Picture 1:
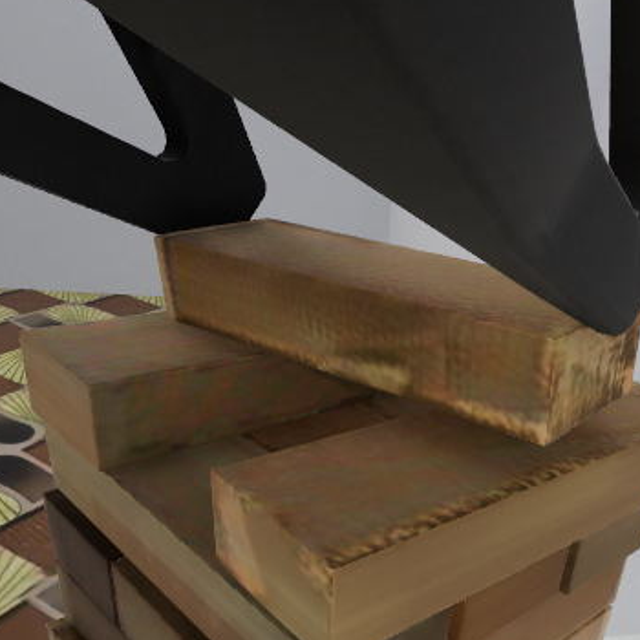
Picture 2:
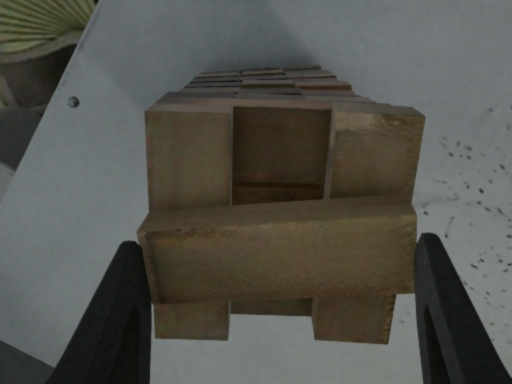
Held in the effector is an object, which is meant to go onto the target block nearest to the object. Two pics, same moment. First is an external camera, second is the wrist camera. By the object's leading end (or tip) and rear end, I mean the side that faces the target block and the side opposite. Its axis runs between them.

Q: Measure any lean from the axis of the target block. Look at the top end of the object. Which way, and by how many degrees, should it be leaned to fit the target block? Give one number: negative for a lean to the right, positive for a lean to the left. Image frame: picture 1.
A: -5°

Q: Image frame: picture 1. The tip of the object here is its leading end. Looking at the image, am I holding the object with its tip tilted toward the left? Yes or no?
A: No

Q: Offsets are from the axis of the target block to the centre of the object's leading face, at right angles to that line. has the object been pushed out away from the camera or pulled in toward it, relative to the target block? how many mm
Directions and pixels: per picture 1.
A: pushed out away from the camera, 0.9 mm

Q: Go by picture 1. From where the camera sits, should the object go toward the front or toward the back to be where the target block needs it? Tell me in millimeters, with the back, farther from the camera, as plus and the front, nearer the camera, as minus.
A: -0.9 mm

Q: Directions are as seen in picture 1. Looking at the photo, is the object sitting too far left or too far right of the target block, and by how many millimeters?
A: Too far right, 1.2 mm

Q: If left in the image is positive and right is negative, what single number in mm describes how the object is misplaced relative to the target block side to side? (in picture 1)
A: -1.2 mm

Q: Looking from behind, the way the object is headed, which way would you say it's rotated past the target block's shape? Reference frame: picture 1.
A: Counterclockwise.

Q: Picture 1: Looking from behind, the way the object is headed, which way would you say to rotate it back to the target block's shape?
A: Clockwise.
